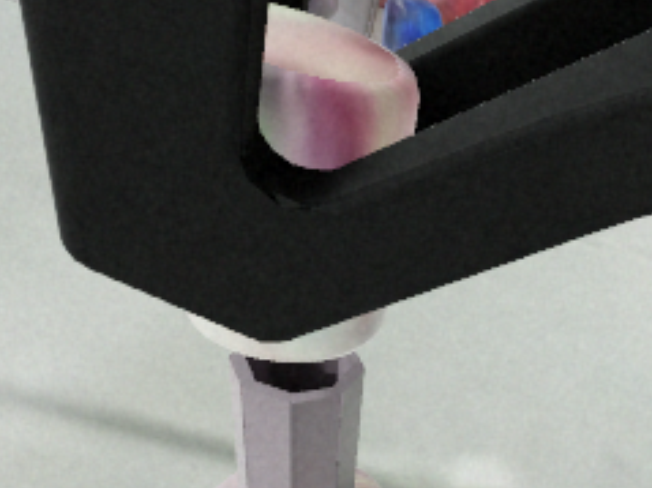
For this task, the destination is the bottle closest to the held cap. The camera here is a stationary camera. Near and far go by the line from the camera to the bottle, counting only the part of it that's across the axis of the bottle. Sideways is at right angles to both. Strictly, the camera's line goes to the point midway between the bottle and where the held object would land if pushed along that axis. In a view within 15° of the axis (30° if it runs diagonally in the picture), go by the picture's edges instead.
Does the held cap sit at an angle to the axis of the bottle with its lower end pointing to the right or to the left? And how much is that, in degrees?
1.7 degrees left
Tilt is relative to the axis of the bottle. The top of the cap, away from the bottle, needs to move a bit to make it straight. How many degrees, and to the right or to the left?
1.7° to the left
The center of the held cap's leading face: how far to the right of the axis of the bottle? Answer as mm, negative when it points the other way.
-0.8
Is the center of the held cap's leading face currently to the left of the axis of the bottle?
yes
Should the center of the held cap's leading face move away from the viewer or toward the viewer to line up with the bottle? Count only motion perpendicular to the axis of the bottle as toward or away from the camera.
away
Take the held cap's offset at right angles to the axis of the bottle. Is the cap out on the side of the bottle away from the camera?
No
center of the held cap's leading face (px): (290, 310)
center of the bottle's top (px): (299, 362)
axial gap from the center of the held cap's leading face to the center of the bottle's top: 9.5 mm
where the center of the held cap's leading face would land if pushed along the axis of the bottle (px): (290, 381)
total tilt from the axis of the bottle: 1.7 degrees
